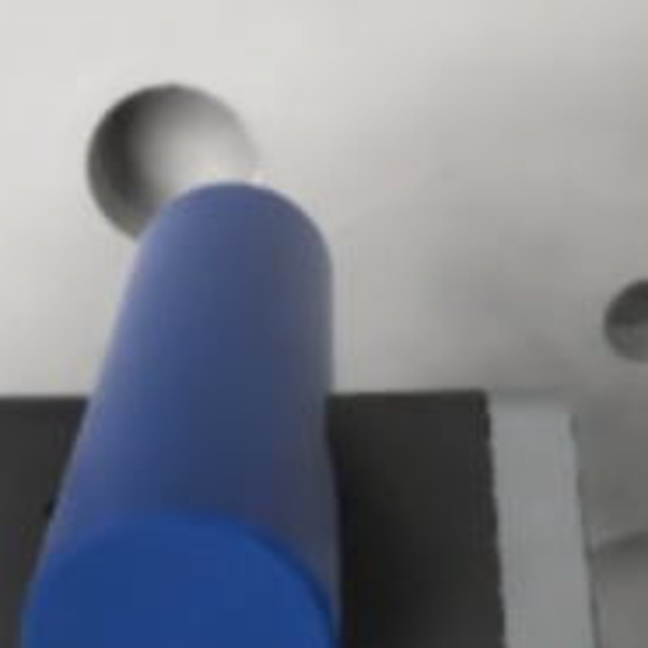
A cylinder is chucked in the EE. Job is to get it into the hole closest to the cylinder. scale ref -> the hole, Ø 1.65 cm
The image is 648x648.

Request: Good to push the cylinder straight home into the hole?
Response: No. Shift the cylinder 7 mm to the left and 3 mm away from the viewer. Then slide it straight in.
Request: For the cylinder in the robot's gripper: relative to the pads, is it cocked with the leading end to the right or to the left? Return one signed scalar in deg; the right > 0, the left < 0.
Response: 0
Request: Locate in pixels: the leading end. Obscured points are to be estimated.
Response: (233, 275)
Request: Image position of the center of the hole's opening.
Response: (173, 169)
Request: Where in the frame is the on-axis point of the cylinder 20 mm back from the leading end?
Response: (216, 388)
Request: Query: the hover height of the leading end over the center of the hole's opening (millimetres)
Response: 30
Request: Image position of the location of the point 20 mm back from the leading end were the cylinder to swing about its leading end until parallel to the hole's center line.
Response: (217, 388)
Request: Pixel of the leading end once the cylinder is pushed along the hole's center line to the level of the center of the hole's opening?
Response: (249, 157)
